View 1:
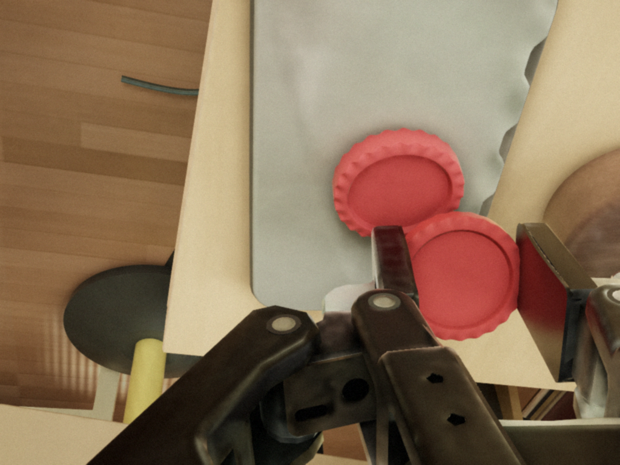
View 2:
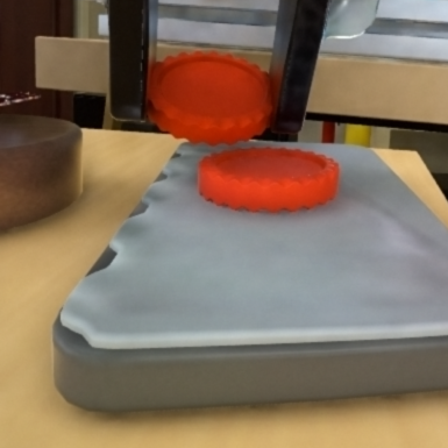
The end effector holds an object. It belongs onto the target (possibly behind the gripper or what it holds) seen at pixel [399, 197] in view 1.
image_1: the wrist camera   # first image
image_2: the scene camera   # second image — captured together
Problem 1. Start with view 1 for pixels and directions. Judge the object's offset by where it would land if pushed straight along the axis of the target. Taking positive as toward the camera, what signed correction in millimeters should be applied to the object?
+19.9 mm
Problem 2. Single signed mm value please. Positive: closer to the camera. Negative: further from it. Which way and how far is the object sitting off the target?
-19.9
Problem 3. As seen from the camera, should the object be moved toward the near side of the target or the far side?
near
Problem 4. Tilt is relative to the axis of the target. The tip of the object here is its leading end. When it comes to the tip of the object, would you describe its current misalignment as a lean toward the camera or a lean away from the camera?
Away
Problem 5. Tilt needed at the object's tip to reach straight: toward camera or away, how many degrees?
Toward, 29°
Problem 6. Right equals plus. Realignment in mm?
-8.8 mm
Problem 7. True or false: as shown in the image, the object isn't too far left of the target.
True
